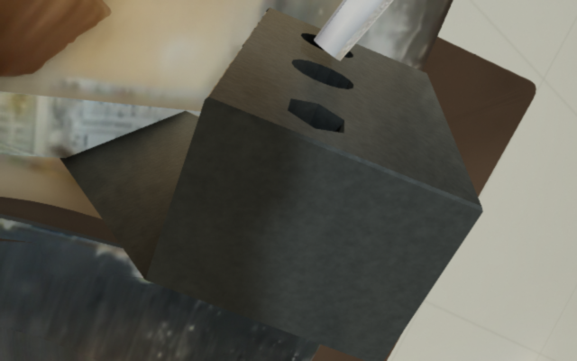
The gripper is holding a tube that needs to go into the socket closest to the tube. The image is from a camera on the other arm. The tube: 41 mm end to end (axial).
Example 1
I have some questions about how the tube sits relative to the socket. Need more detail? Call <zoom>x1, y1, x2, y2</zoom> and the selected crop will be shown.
<zoom>280, 0, 410, 130</zoom>
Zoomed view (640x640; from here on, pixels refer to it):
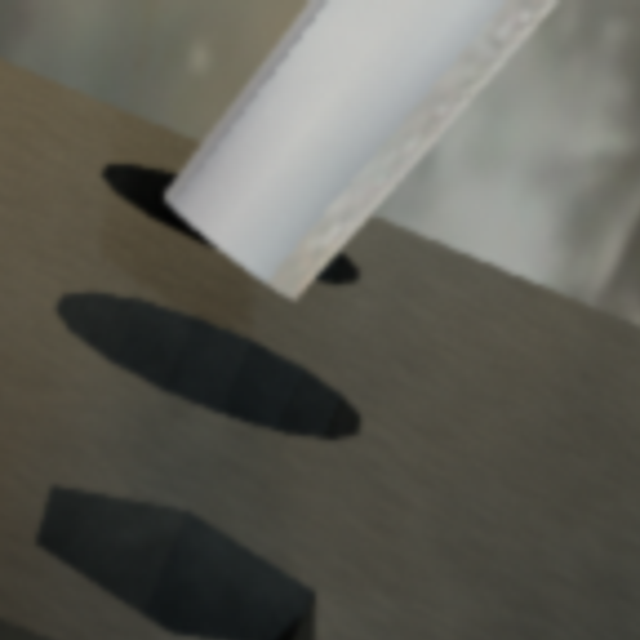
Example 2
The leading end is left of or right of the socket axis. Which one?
left
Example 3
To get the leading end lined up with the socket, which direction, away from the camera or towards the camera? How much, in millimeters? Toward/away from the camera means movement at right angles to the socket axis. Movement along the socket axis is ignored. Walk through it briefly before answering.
Leading end at (227, 250), socket at (210, 364)
Gap along the axis ≈ 3.8 mm
Pushed straight in, it lands at (188, 340)
Its miss has a component of 13.5 px away from the camera
Scale that way ≈ 7.49 px/mm
Offset = 13.5 / 7.49 = 1.8 mm
Answer: 1.8 mm towards
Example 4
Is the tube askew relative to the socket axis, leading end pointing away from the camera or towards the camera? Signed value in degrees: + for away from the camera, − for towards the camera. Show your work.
If it were straight, the tube would be seen about 76° from end-on
It's seen about 81° from end-on
Its tail end leans 81 - 76 = 5° away from the camera, so its leading end points towards the camera
Answer: -5
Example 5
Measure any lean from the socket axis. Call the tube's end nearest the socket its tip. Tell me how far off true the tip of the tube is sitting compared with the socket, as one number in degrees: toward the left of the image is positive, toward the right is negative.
16°
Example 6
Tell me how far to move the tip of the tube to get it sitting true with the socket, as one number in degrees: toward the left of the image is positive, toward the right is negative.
-16°
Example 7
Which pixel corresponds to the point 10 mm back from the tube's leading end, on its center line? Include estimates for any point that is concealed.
(403, 34)
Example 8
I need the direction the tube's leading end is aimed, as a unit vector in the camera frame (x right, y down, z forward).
[-0.62, 0.70, 0.36]
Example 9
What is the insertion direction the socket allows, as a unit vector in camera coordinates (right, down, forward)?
[-0.36, 0.81, 0.47]
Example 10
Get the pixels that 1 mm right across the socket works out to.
26.4
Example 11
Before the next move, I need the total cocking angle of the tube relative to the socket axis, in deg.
17
